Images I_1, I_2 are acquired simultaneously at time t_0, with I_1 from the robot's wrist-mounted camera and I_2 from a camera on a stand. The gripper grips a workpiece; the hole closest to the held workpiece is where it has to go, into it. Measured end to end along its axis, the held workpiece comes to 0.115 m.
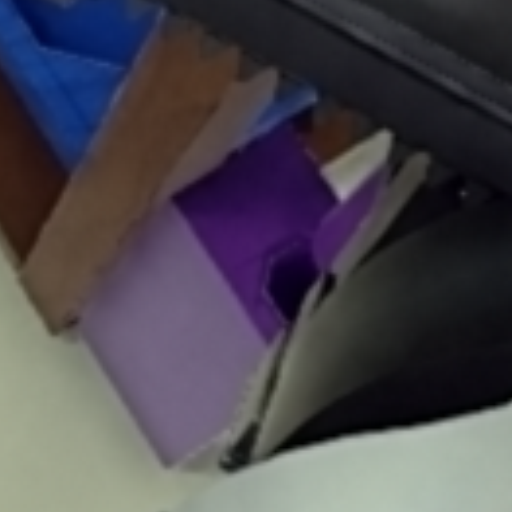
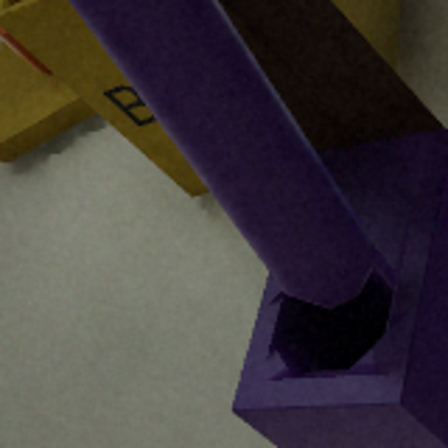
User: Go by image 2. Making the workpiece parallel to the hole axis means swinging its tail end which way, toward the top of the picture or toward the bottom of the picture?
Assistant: Down
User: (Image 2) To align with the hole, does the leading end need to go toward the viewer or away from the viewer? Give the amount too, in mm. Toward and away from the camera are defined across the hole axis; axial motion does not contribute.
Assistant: Away, 2.3 mm
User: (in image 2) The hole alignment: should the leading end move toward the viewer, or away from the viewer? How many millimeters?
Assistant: Away, 2.3 mm
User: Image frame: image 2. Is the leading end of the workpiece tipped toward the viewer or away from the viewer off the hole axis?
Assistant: Away
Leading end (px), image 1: (338, 258)
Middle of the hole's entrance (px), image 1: (312, 283)
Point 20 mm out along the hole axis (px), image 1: (352, 250)
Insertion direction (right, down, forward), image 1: [-0.13, 0.35, 0.93]
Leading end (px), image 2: (337, 276)
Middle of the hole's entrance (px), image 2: (334, 310)
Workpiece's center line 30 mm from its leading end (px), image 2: (197, 74)
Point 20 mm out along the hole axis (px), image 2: (214, 202)
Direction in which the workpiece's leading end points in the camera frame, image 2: [0.41, 0.71, 0.57]
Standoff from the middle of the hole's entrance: 4.8 mm
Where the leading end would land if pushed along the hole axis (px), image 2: (363, 301)
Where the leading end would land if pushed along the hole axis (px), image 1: (329, 266)
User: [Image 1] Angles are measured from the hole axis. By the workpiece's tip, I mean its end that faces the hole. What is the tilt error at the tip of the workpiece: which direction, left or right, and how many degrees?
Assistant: Left, 6°
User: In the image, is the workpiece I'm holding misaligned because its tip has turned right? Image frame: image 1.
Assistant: No
